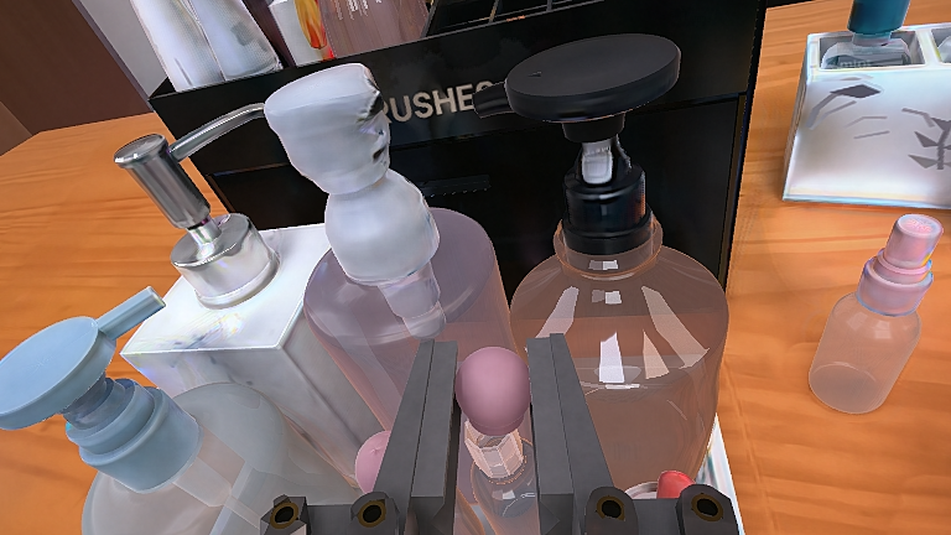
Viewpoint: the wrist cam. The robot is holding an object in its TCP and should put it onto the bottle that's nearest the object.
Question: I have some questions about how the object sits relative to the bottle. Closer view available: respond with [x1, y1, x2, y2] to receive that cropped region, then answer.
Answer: [410, 340, 560, 490]
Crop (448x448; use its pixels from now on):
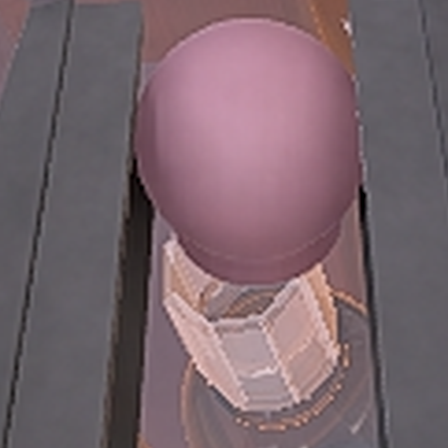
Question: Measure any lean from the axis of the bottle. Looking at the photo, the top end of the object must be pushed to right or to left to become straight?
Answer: left
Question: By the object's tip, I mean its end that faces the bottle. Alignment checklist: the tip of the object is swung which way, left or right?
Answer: left
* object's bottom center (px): (257, 214)
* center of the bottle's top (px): (233, 258)
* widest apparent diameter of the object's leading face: 170 px
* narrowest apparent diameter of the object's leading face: 140 px
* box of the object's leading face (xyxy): [172, 147, 342, 287]
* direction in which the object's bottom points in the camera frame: [0.07, 0.81, 0.58]
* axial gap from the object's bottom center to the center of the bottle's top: 8.6 mm
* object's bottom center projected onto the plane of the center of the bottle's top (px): (273, 253)
